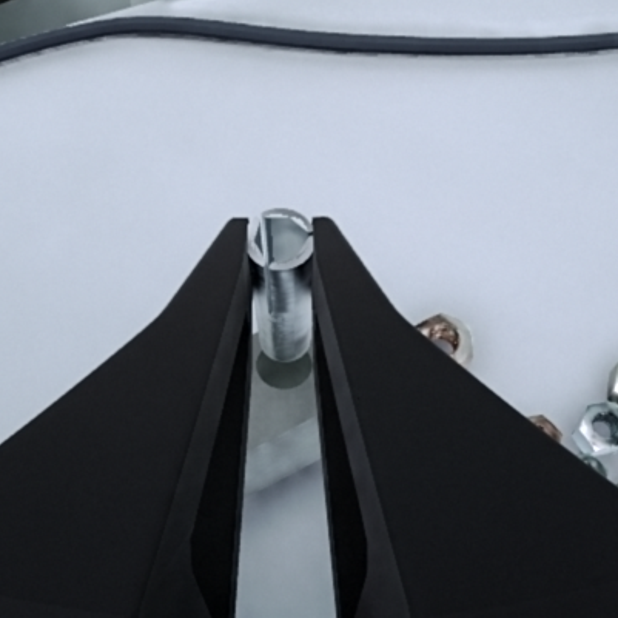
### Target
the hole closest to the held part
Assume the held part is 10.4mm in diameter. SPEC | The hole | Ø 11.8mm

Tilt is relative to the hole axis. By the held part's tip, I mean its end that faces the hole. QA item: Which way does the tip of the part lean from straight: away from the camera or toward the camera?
The tip leans 9° away from the camera.
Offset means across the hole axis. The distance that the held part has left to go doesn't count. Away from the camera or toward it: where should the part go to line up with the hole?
Toward it
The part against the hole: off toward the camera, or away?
away
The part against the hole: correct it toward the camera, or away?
toward the camera
